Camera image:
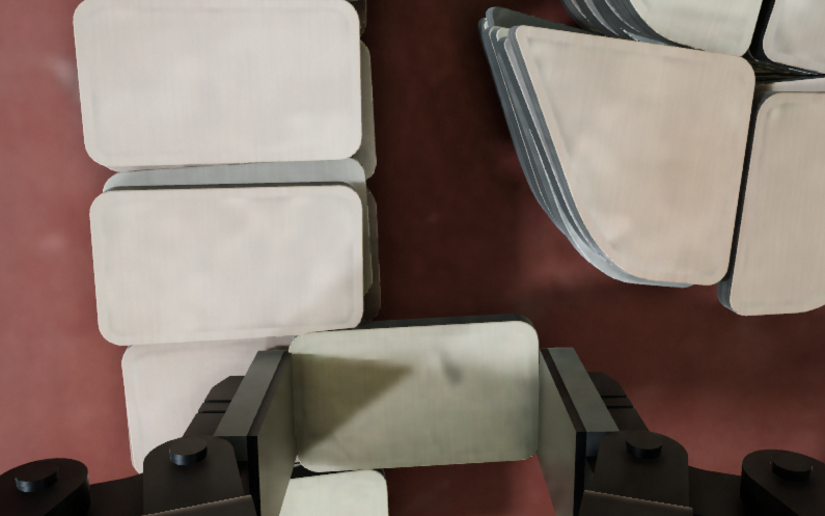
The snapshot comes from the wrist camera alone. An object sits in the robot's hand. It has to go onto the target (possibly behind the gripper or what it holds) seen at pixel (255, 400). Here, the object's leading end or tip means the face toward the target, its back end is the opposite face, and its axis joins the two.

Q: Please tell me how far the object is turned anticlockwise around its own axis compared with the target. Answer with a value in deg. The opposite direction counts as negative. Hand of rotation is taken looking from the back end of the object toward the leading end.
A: +1
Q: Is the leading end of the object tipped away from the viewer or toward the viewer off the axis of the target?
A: away
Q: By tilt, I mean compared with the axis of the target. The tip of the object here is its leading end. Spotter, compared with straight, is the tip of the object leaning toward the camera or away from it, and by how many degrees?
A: Away from the camera, 2°
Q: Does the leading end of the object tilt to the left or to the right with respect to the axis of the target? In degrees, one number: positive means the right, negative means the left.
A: +9
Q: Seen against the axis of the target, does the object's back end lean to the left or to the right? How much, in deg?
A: 9° left
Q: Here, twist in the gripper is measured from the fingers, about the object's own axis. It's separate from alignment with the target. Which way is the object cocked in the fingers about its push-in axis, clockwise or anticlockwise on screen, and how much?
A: anticlockwise, 3°
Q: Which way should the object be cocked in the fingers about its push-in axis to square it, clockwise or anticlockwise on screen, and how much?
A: clockwise, 3°
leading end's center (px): (416, 387)
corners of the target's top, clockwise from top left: (117, 343), (373, 318), (380, 452), (135, 484)
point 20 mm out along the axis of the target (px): (250, 452)
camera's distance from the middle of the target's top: 16.1 cm
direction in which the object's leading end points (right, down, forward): [-0.03, -0.17, 0.98]
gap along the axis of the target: 4 mm
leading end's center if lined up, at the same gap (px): (254, 409)
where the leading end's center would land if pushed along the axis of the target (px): (413, 379)
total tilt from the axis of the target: 9°
